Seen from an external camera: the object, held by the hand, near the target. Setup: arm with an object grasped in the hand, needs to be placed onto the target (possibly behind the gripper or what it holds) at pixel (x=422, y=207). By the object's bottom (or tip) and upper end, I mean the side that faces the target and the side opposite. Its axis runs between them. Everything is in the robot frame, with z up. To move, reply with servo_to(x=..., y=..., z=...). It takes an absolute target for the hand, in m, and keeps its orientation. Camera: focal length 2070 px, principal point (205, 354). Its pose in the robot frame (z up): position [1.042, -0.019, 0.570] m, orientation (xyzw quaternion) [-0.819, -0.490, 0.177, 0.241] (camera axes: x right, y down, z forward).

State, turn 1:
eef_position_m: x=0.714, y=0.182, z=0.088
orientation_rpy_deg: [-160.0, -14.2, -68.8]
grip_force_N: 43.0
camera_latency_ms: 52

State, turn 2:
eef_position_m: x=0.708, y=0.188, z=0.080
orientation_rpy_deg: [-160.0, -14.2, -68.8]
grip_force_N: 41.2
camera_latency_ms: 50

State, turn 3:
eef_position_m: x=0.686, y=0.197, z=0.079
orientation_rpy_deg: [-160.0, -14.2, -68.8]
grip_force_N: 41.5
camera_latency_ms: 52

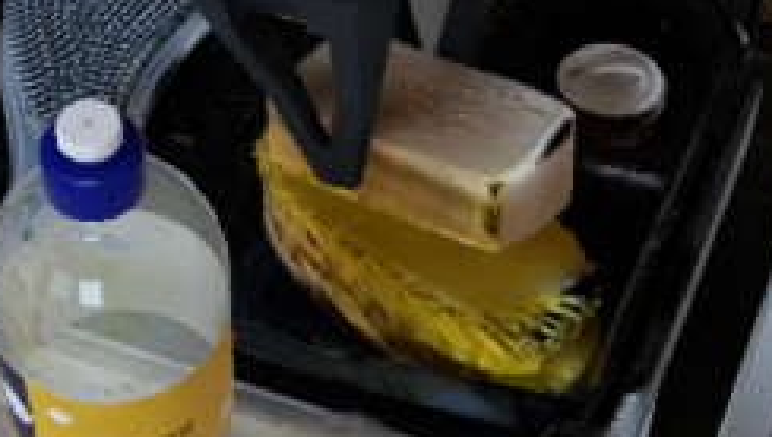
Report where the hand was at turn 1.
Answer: x=0.714, y=0.182, z=0.088
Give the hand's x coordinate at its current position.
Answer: 0.686 m
